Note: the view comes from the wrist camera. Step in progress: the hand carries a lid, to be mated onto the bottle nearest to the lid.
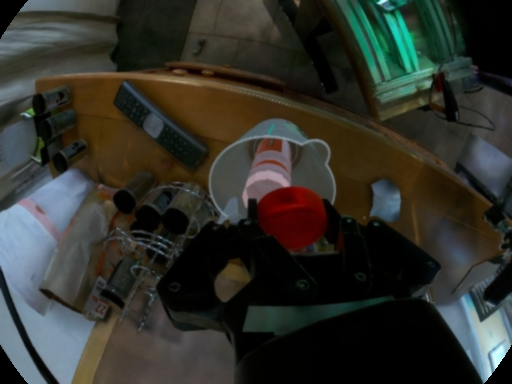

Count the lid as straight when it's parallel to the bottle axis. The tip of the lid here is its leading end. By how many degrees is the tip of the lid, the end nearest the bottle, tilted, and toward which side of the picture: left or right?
6° to the left
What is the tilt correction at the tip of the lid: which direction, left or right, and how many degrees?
Right, 6°
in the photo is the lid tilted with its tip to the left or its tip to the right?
left
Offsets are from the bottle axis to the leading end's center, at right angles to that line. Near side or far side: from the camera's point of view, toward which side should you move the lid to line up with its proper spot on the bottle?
Far side
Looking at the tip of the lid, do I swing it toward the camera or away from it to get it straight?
Away
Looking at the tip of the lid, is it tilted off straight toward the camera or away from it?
Toward
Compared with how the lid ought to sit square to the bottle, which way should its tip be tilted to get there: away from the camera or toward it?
Away from the camera
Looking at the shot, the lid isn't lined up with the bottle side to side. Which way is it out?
Right
